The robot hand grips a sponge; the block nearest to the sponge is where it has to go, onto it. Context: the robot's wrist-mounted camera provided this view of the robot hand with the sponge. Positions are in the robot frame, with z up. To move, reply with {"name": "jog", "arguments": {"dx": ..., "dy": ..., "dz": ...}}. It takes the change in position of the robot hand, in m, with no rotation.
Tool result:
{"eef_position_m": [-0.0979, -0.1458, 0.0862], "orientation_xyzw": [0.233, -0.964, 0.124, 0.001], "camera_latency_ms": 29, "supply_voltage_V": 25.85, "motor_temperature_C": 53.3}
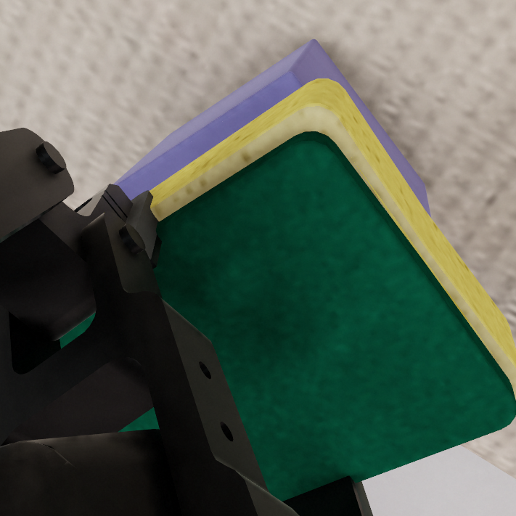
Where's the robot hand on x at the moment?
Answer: -0.0979 m
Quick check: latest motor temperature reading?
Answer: 53.3 C
